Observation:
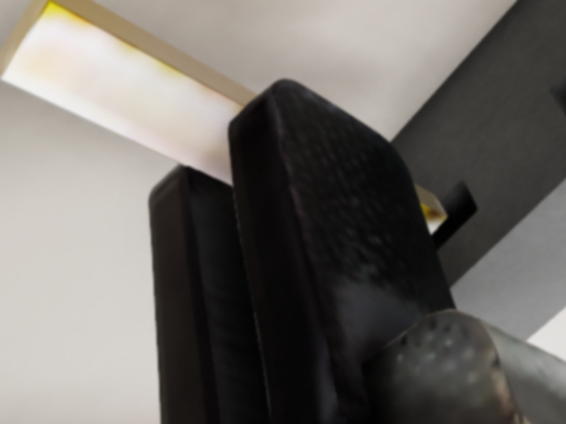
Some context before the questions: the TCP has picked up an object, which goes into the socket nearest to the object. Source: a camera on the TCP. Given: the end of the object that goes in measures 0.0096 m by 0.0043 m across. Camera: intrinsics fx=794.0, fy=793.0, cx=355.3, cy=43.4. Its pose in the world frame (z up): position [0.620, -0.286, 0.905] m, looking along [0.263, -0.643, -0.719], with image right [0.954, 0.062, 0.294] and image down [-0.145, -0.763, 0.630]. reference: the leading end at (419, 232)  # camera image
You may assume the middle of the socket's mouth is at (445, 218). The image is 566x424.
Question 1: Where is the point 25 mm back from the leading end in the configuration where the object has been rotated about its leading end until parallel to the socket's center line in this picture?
(260, 196)
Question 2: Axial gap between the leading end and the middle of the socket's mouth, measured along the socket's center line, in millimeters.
4.5 mm
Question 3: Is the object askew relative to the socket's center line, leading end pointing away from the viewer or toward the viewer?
Away
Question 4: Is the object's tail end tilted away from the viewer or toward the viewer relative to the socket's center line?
Toward
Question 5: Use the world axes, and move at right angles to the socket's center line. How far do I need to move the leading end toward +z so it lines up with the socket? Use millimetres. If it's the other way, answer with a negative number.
-1.9
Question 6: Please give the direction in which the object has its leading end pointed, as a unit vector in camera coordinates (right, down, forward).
[0.67, 0.45, 0.58]
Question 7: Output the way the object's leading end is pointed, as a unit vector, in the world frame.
[0.73, -0.68, 0.06]
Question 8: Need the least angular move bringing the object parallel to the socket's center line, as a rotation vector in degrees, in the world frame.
[2, 3, 10]
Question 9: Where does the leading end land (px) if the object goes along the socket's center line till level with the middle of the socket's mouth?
(443, 237)
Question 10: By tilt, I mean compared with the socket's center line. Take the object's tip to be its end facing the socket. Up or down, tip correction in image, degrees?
Up 10°
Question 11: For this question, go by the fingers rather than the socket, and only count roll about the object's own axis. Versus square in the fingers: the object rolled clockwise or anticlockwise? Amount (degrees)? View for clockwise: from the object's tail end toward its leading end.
11° anticlockwise
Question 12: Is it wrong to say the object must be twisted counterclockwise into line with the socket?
Yes
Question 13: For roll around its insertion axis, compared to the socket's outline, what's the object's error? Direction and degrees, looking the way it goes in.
Counterclockwise 8°
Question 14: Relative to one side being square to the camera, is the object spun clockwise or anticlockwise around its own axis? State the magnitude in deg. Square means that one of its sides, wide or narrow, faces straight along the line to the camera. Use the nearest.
27° clockwise
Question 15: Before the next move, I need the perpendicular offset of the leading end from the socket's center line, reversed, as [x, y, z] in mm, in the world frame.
[0.9, 1.3, -1.9]
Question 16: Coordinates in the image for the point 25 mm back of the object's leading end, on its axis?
(279, 162)
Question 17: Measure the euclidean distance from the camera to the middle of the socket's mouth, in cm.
11.0 cm
